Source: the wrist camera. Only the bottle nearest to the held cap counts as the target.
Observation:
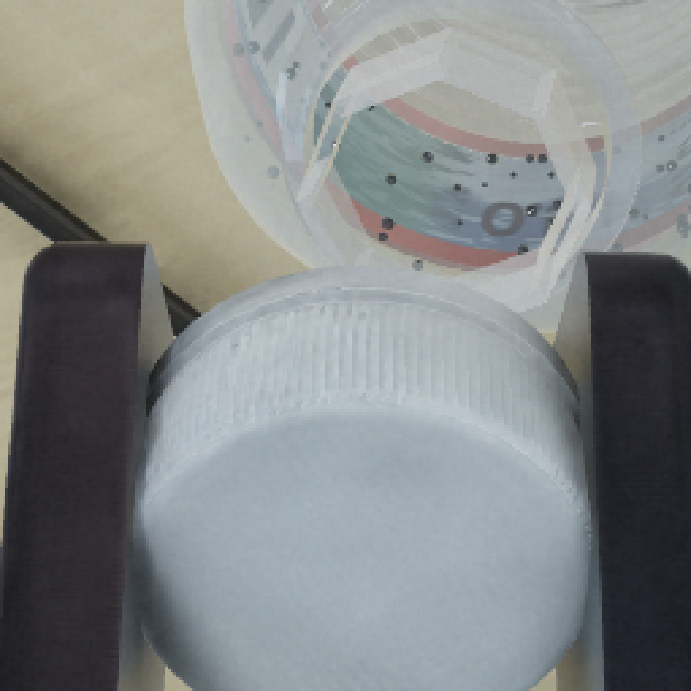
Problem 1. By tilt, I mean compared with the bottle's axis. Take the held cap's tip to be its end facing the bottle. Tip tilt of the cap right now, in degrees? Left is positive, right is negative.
+11°

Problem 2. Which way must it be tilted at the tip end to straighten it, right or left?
right

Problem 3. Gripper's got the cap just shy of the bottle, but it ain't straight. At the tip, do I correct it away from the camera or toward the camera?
Away

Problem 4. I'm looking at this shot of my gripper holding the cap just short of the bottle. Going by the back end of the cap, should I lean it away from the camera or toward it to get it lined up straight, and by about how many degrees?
Toward the camera, 4°

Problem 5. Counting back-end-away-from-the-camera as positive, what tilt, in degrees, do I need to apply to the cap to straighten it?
-4 degrees

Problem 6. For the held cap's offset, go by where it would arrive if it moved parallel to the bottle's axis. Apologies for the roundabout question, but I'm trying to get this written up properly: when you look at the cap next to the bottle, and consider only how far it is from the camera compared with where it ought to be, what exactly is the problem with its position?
It's too far from the camera

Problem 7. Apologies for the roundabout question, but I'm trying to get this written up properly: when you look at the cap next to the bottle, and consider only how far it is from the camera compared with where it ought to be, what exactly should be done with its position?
Move it closer to the camera
